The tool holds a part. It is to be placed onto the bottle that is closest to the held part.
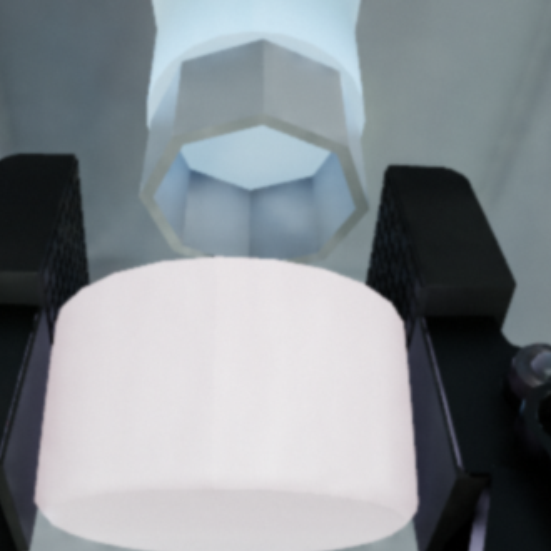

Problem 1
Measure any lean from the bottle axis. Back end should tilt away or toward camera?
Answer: toward
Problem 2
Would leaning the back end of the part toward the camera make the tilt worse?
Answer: No
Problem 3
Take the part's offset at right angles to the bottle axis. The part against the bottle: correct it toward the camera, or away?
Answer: away
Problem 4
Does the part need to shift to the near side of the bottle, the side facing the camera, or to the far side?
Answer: far
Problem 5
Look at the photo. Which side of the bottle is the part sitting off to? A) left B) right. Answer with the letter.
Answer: A
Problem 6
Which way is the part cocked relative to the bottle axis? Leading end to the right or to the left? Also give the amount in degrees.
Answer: Left, 1°
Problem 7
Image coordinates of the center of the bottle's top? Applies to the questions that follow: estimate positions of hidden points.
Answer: [255, 202]
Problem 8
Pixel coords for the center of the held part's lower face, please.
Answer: [229, 345]
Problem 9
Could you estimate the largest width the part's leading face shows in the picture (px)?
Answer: 349 px
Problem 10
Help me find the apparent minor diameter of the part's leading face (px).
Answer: 148 px
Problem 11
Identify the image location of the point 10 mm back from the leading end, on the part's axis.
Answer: [227, 457]
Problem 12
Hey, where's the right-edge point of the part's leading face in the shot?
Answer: [401, 346]
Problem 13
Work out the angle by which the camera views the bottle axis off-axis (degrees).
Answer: 46°
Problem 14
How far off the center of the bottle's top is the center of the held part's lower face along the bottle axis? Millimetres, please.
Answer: 20.8 mm
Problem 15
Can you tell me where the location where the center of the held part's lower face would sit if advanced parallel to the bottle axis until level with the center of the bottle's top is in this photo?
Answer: [236, 175]
